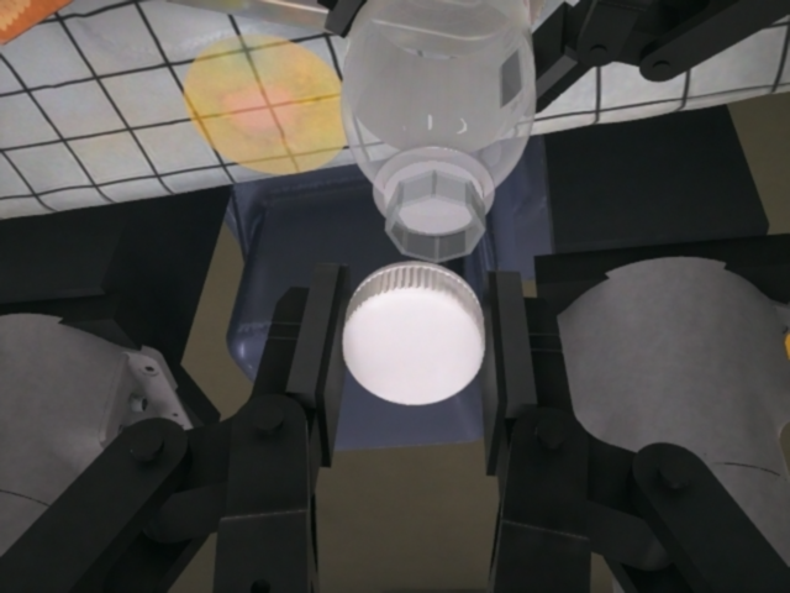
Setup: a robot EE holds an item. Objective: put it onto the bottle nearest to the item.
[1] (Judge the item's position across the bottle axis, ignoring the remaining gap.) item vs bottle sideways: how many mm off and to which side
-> 3.7 mm, left
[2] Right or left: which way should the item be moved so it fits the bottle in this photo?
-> right
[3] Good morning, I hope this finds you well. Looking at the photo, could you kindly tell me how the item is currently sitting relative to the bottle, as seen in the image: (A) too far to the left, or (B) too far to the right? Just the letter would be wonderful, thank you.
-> A
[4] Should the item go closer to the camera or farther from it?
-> Farther
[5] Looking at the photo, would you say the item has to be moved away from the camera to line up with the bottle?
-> Yes
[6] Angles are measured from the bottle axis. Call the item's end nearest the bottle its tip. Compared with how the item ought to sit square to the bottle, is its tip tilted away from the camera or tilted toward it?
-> Away from the camera
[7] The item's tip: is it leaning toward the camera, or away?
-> away
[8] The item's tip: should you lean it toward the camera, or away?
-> toward
